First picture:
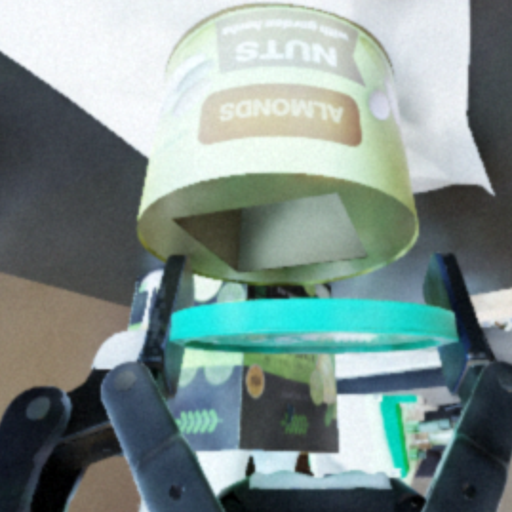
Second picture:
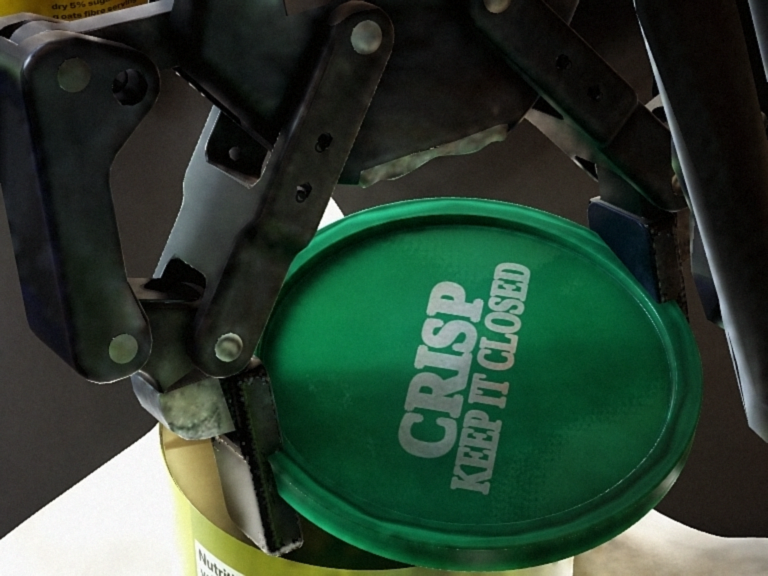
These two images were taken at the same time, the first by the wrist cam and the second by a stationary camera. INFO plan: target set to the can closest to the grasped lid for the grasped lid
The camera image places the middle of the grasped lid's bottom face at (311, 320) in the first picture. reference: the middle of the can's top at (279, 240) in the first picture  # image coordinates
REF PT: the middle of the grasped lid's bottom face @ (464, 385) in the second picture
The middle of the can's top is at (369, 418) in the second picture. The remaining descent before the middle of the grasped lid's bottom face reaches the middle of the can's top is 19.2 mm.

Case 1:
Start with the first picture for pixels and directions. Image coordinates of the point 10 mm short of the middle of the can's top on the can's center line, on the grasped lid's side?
(278, 272)
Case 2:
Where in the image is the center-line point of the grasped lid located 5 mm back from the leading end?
(311, 337)
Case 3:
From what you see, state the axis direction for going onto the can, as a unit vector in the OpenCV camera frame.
[-0.01, -0.84, 0.55]
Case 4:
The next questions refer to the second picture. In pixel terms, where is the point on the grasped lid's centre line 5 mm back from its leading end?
(466, 367)
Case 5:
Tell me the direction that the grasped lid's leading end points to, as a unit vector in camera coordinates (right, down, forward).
[-0.04, 0.70, 0.71]
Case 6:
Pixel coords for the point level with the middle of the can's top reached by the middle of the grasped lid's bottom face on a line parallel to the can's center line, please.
(462, 460)
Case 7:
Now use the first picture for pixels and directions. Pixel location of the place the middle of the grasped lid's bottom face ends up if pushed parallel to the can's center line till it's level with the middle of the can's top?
(309, 262)
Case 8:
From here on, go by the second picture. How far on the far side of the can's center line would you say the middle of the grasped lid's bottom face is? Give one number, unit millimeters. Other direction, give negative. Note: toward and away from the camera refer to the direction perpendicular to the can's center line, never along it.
-12
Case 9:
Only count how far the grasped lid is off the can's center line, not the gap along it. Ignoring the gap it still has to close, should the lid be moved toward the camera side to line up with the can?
No
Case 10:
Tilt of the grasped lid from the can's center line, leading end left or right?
left
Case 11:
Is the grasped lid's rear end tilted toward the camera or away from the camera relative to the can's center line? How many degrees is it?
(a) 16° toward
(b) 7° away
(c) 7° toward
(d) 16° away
c
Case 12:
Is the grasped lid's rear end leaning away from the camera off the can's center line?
no
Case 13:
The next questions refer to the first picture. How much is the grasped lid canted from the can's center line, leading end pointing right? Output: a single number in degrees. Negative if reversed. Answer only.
1
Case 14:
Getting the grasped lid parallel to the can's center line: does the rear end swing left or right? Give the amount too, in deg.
1° right
